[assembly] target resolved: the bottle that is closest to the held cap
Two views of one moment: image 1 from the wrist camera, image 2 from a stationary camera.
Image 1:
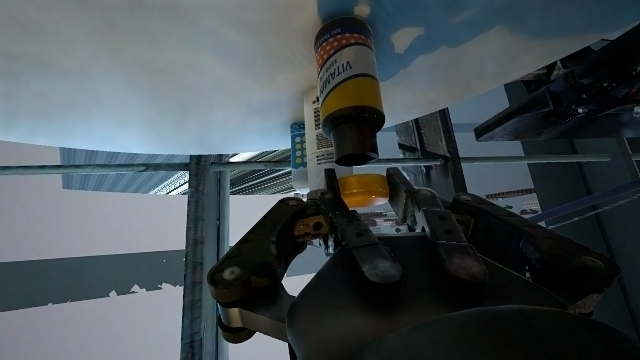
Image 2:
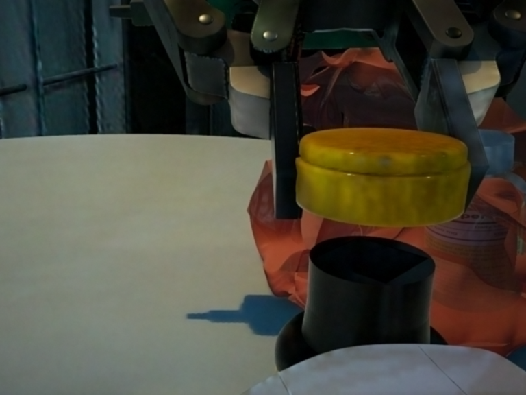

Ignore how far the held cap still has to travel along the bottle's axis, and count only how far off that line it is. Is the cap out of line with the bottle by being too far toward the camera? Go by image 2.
Yes

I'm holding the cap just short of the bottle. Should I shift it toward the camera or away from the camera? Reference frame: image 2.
I should shift it away from the camera.

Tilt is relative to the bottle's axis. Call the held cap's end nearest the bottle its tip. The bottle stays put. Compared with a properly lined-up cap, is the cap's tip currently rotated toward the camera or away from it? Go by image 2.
The tip is rotated 2° toward the camera.

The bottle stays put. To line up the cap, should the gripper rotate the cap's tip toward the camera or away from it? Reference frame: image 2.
Rotate the tip 2° away from the camera.

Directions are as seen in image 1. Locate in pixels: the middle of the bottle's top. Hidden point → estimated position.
(356, 160)

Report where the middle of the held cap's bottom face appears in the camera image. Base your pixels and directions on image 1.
(358, 182)

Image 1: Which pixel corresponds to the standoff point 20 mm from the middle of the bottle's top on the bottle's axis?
(359, 187)

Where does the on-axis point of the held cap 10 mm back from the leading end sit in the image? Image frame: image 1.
(360, 195)

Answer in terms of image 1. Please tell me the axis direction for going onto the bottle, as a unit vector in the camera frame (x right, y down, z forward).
[-0.07, -0.97, 0.24]

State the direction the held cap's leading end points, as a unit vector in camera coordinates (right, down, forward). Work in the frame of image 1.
[-0.06, -0.96, 0.28]

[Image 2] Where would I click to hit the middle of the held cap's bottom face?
(378, 201)

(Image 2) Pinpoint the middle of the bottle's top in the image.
(371, 257)

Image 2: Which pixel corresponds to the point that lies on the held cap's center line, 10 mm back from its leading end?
(380, 160)

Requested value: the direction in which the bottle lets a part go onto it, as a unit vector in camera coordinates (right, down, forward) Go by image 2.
[-0.02, 0.95, 0.30]

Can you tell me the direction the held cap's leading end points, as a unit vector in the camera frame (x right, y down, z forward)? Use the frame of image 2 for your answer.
[-0.01, 0.96, 0.26]

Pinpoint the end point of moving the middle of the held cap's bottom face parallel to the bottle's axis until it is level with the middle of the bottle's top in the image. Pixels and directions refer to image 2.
(373, 261)

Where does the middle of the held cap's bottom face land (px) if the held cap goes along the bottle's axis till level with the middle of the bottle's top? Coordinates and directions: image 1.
(356, 161)
